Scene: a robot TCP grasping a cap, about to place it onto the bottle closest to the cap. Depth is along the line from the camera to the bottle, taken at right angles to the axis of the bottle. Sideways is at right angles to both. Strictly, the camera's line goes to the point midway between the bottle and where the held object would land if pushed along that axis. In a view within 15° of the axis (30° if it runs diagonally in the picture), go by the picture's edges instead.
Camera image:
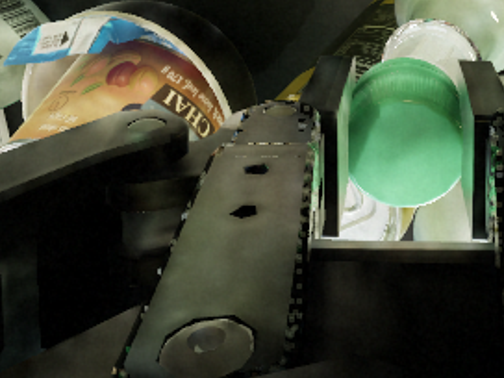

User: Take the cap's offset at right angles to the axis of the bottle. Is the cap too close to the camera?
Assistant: Yes.
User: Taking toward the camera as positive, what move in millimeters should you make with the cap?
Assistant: -1.5 mm
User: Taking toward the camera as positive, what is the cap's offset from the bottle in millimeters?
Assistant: 1.5 mm
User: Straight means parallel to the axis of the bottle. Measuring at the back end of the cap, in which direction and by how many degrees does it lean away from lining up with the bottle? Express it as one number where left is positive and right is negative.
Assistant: -13°
